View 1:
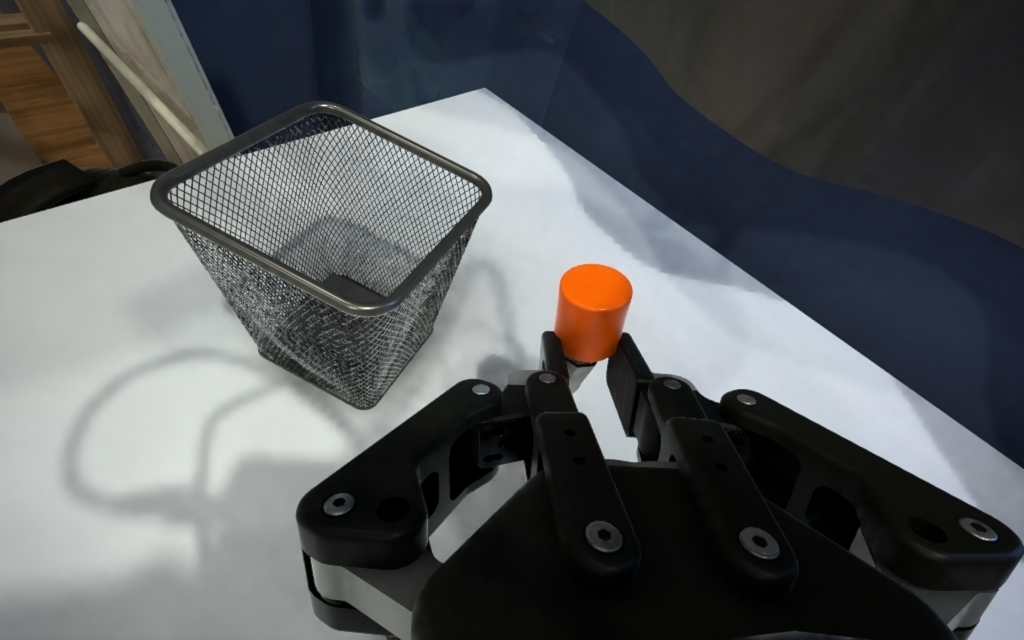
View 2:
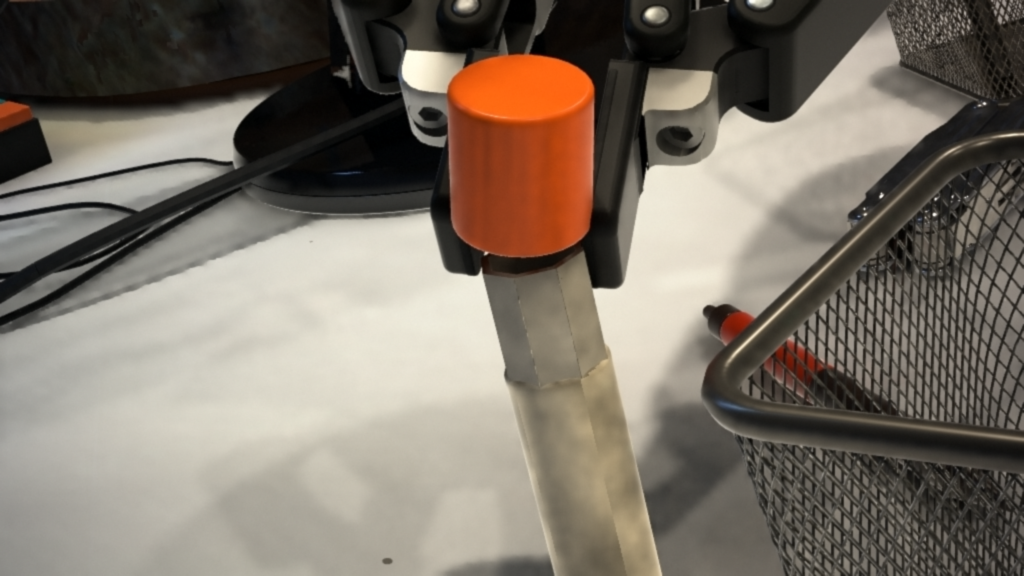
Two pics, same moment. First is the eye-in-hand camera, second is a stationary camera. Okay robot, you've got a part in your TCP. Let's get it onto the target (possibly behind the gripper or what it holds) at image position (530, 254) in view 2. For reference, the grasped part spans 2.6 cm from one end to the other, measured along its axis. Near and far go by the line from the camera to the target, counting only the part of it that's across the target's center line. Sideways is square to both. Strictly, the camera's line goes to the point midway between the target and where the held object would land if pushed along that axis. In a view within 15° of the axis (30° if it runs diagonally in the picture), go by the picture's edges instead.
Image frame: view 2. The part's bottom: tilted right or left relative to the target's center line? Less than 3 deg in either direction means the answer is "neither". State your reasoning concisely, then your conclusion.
Bottom at (521, 221)
20 mm back along its center line: (521, 119)
If it were straight, that would be at (496, 113)
The difference has a component of 22.1 px right
At about 5.96 px/mm, that's 22.1 / 5.96 = 3.7 mm
Its back end leans asin(3.7 / 20) = 11° that way, so its bottom points left
So: Left
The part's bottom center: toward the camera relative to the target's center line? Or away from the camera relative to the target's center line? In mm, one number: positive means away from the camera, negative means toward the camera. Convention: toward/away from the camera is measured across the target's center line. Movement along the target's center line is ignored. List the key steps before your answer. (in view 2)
View 2: bottom at (521, 221), target at (530, 254)
View 1: bottom at (585, 338), target at (579, 346)
Let g be the gap along the axis, d the offset away from view 2's camera, and s the offset to the right in view 2
s ≈ -0.2 mm
In view 2 it looks 5.8 mm out along the axis: 0.93 g + 0.37 d = 5.8
In view 1 it looks 4.0 mm out along the axis: 0.65 g - 0.52 d - 0.56 s = 4.0
Solving: g = 6.2 mm, d = 0.2 mm
So: 0.2
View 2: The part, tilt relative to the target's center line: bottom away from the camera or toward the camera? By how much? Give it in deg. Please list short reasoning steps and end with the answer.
If it were straight, the part would be seen about 69° from end-on
It's seen about 58° from end-on
Its back end leans 69 - 58 = 11° toward the camera, so its bottom points away from the camera
So: Away, 11 deg
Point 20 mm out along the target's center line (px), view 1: (599, 316)
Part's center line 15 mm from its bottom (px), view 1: (591, 309)
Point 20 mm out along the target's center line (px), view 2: (506, 147)
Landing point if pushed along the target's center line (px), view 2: (529, 253)
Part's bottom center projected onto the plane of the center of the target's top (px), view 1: (579, 347)
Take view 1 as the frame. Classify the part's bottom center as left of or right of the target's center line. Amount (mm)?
Right, 0.3 mm
